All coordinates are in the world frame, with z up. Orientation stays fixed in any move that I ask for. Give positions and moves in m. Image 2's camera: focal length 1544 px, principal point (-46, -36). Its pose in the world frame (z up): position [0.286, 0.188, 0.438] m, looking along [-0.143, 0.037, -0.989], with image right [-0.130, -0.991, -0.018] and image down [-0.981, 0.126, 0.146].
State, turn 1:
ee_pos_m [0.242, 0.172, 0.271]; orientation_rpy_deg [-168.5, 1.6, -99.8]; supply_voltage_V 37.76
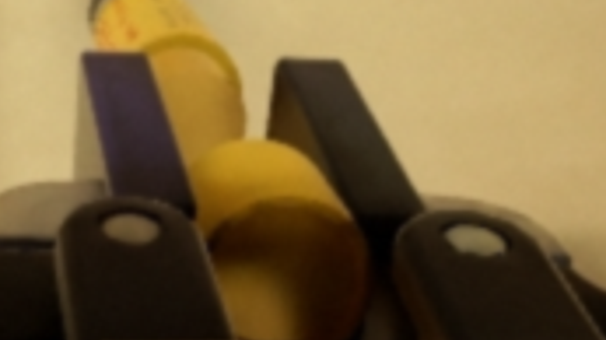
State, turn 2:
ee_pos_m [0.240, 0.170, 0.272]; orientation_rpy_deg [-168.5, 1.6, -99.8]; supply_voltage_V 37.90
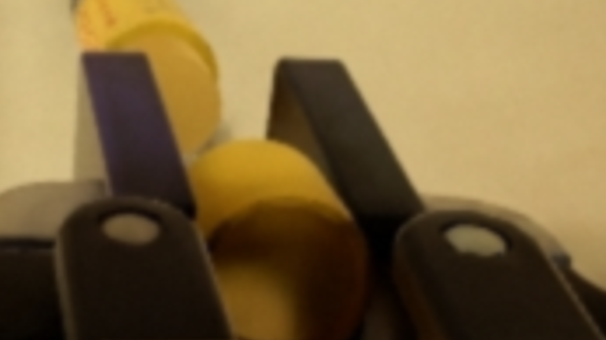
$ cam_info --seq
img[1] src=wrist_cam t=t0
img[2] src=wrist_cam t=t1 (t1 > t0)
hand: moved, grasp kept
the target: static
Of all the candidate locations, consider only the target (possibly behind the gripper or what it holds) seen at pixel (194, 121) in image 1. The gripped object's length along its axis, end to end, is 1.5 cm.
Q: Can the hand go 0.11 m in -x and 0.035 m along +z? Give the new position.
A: [0.130, 0.170, 0.307]

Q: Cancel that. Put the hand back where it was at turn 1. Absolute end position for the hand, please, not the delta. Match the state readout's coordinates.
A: [0.242, 0.172, 0.271]
